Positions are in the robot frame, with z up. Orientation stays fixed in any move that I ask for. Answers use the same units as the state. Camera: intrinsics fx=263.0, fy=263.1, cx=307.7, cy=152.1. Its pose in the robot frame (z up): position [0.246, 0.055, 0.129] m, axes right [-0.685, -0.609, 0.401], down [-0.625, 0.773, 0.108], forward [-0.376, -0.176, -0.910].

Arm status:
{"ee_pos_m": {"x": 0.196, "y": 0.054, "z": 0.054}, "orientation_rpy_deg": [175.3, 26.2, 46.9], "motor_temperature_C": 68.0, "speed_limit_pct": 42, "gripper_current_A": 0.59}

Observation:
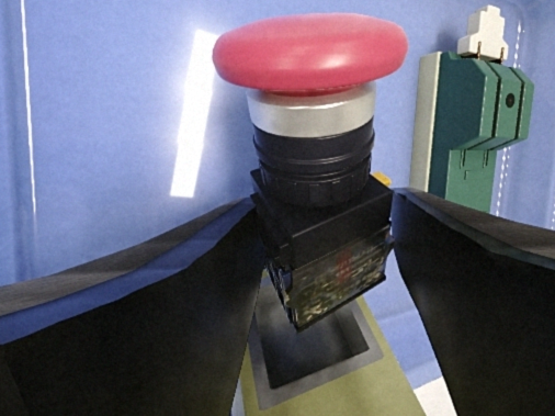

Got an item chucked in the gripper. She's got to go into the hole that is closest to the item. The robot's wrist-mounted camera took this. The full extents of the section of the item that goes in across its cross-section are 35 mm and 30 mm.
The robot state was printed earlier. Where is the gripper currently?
{"x": 0.196, "y": 0.054, "z": 0.054}
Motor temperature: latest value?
68.0 C
